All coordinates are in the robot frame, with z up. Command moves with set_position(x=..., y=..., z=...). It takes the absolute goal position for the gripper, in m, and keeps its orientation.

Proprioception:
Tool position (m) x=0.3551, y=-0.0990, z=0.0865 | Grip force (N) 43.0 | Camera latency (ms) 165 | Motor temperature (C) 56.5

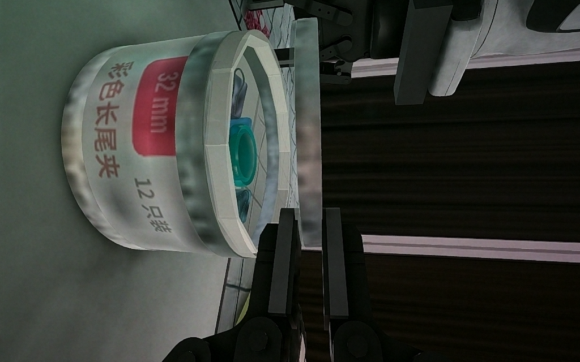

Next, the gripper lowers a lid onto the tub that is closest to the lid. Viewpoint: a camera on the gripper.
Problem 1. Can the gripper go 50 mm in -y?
set_position(x=0.3551, y=-0.1490, z=0.0865)

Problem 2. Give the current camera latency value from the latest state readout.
165 ms
